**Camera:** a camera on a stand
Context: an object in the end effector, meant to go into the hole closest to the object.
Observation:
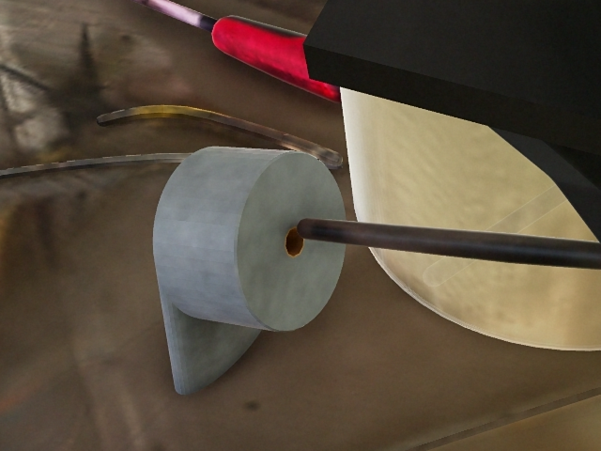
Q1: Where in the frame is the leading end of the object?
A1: [298, 227]
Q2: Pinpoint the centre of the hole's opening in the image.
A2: [294, 242]
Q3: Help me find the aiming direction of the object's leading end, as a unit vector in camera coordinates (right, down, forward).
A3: [-0.78, -0.07, 0.62]
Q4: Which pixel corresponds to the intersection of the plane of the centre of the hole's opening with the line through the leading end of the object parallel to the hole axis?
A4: [295, 227]
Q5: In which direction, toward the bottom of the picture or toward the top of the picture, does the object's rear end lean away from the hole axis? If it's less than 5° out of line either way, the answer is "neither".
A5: neither
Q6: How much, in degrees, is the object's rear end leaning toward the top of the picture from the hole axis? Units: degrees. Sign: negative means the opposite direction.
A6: 1
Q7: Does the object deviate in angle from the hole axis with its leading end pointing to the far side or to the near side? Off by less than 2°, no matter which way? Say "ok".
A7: ok
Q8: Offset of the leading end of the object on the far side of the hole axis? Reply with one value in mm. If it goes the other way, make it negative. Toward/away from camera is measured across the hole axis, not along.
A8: -0.4
